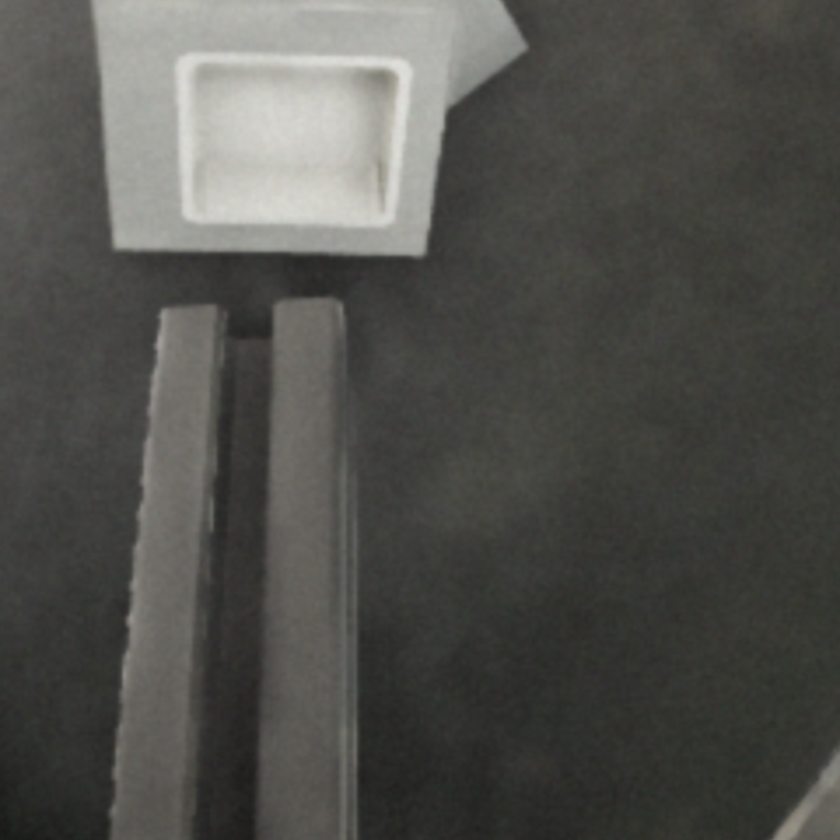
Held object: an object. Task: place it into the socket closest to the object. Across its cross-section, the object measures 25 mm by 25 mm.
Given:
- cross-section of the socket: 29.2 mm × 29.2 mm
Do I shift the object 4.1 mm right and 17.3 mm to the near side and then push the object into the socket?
No. Roll the object 8° clockwise, as seen from its tail end. Then make that move, and guide it straight in.
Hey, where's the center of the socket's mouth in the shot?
(291, 144)
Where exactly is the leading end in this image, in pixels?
(260, 362)
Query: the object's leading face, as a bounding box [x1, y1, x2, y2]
[157, 296, 355, 421]
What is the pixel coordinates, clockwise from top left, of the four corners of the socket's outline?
(188, 63), (399, 68), (383, 218), (193, 214)
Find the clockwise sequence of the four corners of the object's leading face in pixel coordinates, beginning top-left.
(157, 308), (341, 296), (355, 412), (188, 421)
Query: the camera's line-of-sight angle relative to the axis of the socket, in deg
40°
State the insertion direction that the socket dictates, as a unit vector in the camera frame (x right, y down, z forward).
[0.02, -0.83, 0.56]
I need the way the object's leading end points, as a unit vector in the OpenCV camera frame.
[0.03, -0.82, 0.57]
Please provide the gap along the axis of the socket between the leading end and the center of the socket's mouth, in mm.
27.4 mm
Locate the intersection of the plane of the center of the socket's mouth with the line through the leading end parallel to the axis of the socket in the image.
(263, 228)
